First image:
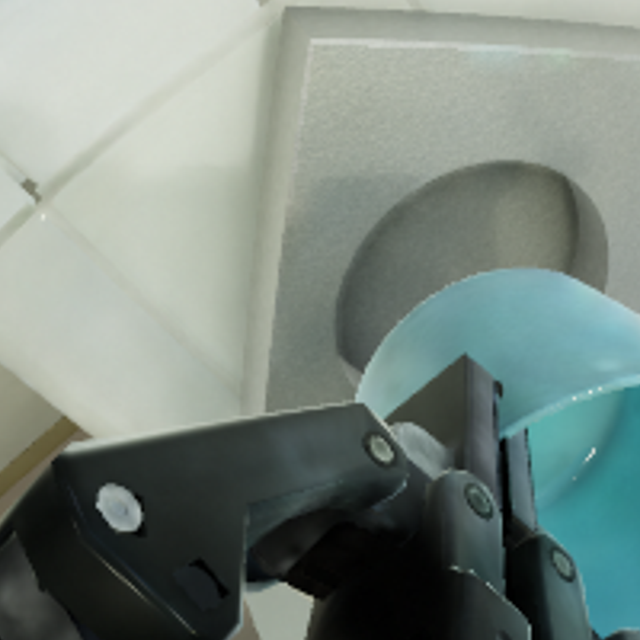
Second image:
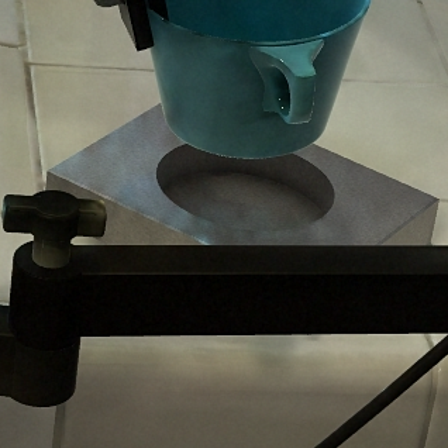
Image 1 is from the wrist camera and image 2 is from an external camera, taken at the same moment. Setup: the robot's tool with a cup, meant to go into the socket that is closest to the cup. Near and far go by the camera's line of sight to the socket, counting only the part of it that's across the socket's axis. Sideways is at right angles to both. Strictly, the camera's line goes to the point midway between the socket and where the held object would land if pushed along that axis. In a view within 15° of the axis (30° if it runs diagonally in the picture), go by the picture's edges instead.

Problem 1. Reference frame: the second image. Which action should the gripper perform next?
Swing the cup's rear end 5 degrees right, pivoting on its leading end. Move the cup 4.1 mm right and 11.8 mm away from the camera. Then guide it straight in.
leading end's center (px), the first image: (492, 398)
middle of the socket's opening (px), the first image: (478, 300)
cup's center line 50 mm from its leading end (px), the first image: (585, 536)
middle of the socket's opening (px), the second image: (245, 183)
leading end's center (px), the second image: (245, 121)
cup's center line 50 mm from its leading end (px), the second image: (250, 15)
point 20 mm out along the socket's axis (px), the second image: (251, 143)
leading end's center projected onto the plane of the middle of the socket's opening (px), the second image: (234, 195)
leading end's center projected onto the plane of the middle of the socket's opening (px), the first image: (432, 310)

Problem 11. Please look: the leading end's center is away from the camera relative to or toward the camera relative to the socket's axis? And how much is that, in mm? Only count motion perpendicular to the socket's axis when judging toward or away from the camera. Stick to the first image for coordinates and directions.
toward, 6.2 mm

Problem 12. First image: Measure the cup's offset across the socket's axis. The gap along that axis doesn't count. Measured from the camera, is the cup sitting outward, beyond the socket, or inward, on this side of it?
Inward
